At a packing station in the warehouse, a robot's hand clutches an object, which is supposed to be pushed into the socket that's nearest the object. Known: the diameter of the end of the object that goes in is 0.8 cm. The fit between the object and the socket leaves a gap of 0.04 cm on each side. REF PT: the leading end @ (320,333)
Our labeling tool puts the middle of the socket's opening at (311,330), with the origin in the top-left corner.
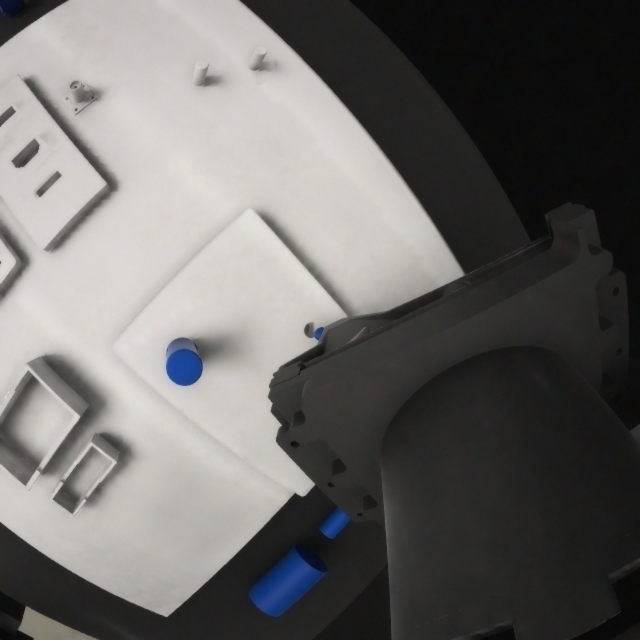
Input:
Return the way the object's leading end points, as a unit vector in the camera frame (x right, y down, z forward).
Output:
[-0.44, -0.16, 0.88]
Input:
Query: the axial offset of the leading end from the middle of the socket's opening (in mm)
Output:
4 mm
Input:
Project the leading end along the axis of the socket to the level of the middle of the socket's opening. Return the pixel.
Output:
(317,332)
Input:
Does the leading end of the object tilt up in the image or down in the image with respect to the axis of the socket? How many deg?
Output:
Hard to tell from this view: probably between 41.0 deg up and 0.0 deg. I'd look again from closer, or from another side.
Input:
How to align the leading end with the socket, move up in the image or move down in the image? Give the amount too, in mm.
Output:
up, 1 mm
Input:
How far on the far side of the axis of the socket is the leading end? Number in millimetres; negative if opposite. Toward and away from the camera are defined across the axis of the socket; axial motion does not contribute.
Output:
+4
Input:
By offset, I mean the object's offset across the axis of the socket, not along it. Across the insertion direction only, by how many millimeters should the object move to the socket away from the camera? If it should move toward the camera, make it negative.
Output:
-4 mm
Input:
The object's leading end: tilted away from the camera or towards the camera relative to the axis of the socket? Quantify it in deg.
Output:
Unclear from this view: somewhere between 26.0 deg towards and 15.0 deg away. I'd look again from closer, or from another side.
